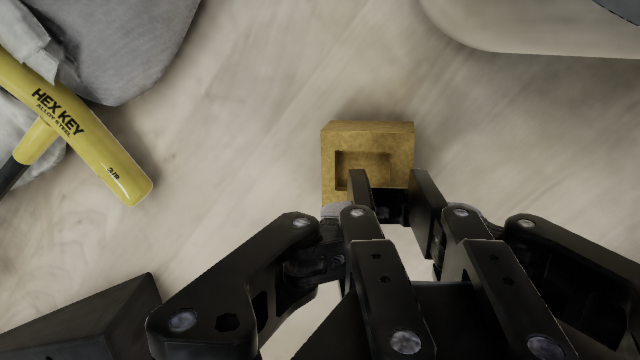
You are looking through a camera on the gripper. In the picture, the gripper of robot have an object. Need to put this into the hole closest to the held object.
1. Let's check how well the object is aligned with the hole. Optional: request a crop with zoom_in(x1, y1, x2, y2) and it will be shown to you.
zoom_in(290, 90, 470, 270)
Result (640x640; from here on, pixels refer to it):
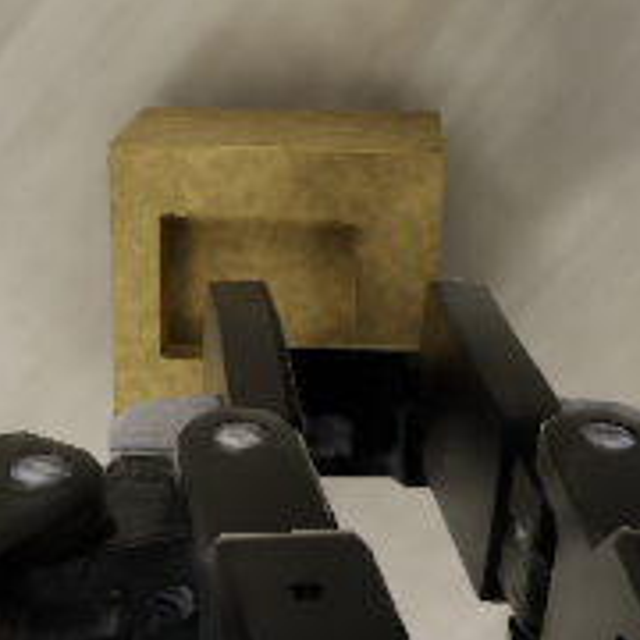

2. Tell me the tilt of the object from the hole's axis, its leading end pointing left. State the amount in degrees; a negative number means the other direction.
10

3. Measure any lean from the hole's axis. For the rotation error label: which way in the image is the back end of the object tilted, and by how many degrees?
Right, 10°

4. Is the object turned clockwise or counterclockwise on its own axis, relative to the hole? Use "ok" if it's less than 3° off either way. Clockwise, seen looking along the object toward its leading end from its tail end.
ok

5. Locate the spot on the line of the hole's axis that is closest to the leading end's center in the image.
[245, 324]

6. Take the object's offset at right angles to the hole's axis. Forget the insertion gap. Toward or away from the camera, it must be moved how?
Toward the camera

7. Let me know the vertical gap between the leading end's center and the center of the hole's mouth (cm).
1.4 cm

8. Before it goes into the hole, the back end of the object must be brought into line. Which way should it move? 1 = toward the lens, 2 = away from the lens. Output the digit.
2

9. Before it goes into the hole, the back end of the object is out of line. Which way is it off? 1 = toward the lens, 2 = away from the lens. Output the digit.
1

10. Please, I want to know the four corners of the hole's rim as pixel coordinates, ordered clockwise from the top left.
[158, 214], [359, 220], [353, 368], [159, 359]

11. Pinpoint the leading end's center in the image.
[329, 409]

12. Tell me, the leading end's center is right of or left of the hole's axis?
right

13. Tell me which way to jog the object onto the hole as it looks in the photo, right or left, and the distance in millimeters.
Left, 13 millimeters

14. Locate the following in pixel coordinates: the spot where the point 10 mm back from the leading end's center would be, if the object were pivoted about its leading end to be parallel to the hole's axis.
[325, 440]

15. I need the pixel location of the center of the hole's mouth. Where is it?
[256, 291]

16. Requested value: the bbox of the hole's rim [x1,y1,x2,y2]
[158, 214, 359, 368]

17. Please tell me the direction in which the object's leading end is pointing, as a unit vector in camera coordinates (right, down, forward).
[-0.02, -0.12, 0.99]
